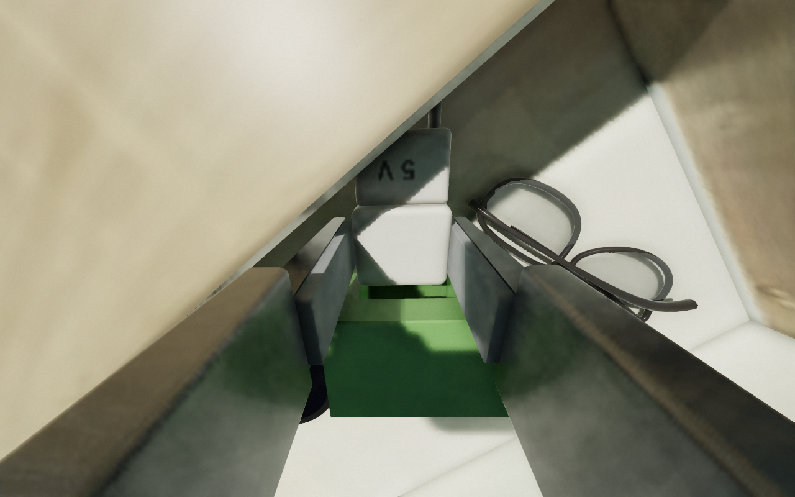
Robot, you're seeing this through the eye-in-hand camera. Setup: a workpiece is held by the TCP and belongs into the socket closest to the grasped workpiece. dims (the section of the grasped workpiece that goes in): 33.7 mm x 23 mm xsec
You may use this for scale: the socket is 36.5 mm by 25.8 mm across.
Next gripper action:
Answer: Swing the workpiece's back end 7 degrees to the far side, pivoting on its leading end. Shift the workpiece 2.3 mm right and 2.9 mm to the near side. Then guide it straight in.

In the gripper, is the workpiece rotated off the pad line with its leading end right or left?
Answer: right
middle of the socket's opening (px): (407, 282)
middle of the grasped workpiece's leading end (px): (402, 271)
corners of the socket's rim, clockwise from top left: (367, 270), (446, 269), (460, 298), (357, 299)
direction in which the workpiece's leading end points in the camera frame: [0.03, 0.91, 0.41]
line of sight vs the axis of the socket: 64 degrees
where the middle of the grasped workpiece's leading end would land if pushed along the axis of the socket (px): (402, 279)
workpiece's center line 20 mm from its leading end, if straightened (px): (401, 224)
